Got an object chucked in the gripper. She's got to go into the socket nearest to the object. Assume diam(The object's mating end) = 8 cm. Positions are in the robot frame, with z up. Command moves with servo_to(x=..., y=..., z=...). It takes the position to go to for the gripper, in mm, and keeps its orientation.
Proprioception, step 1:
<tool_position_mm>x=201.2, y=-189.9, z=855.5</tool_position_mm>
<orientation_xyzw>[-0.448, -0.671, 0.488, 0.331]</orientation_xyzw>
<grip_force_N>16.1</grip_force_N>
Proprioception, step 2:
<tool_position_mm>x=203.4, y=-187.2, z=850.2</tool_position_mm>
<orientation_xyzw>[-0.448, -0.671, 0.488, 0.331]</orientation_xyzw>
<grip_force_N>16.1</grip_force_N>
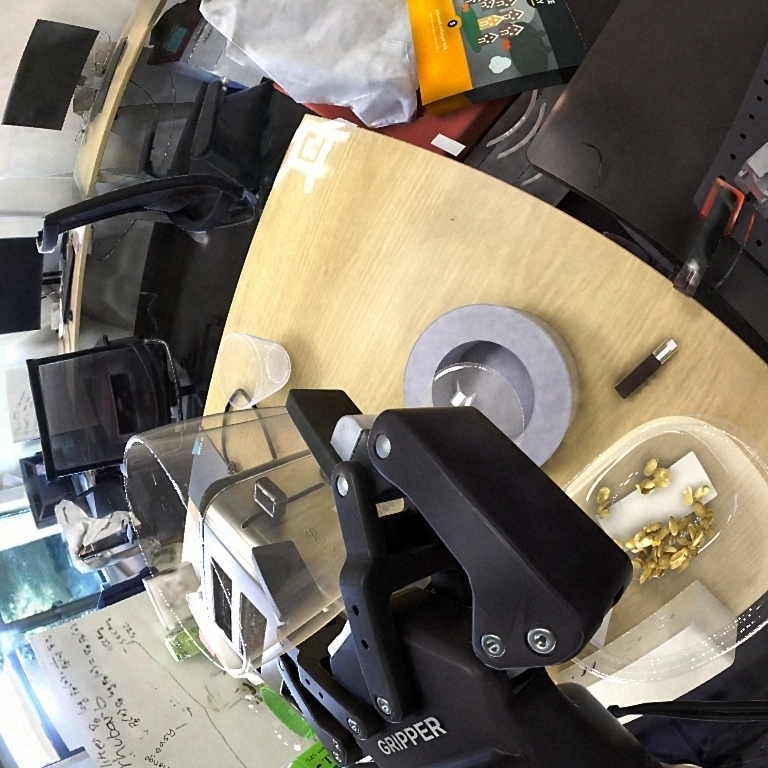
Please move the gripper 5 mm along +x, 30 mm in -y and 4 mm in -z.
servo_to(x=208.4, y=-217.2, z=846.2)
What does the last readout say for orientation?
[-0.448, -0.671, 0.488, 0.331]
